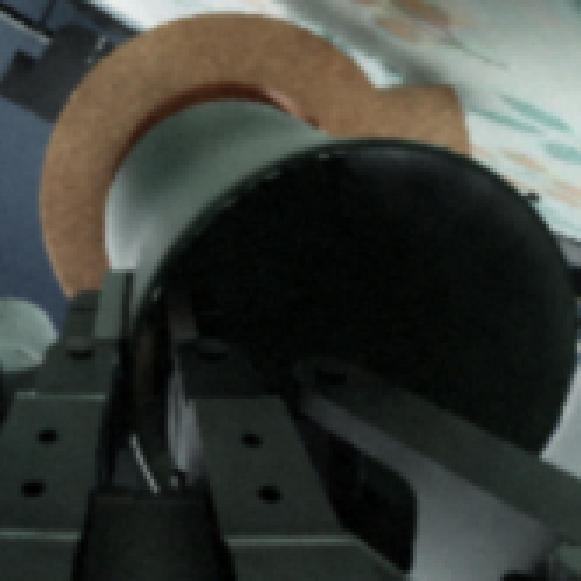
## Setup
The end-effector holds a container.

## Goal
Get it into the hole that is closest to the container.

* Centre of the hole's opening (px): [227, 200]
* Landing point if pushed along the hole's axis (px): [216, 211]

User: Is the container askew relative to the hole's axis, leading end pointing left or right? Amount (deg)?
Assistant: Left, 2.8 degrees

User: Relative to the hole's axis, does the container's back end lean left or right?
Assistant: Right

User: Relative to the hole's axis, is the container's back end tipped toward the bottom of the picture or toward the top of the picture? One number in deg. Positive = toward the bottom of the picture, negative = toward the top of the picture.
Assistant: +4.2

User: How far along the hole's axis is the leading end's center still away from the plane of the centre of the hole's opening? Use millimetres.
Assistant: Can't tell exactly from this far: about 0 to 20 mm. A closer look would settle it.
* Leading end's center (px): [225, 220]
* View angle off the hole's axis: 17.2 degrees

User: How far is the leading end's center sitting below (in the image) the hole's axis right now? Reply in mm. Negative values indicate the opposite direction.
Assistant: +4

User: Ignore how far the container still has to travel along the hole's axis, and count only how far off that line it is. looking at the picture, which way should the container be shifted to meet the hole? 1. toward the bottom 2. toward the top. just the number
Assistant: 2
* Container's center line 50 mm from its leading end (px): [277, 278]
